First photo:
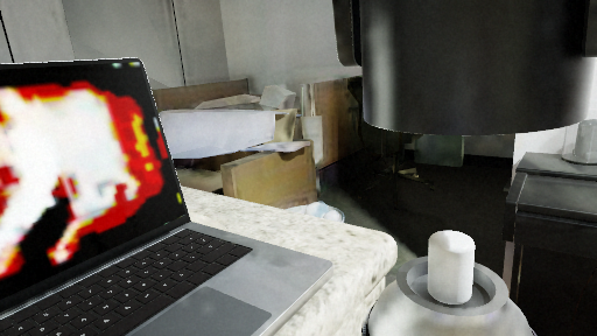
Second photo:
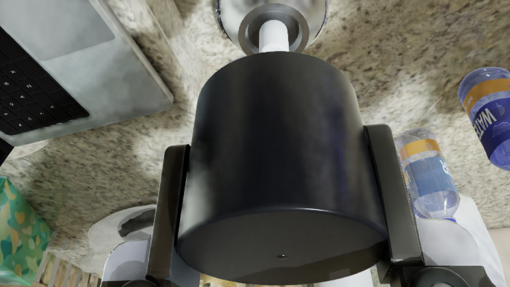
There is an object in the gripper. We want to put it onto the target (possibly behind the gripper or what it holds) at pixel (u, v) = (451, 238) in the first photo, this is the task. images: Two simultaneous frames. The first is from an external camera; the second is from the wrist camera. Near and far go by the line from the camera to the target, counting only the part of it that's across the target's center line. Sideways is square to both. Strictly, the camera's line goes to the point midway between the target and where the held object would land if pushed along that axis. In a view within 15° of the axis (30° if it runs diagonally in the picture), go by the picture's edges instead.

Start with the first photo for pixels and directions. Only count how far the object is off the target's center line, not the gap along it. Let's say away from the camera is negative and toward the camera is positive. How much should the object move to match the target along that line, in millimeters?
+3.3 mm
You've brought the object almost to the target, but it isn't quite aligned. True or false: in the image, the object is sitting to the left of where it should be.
False
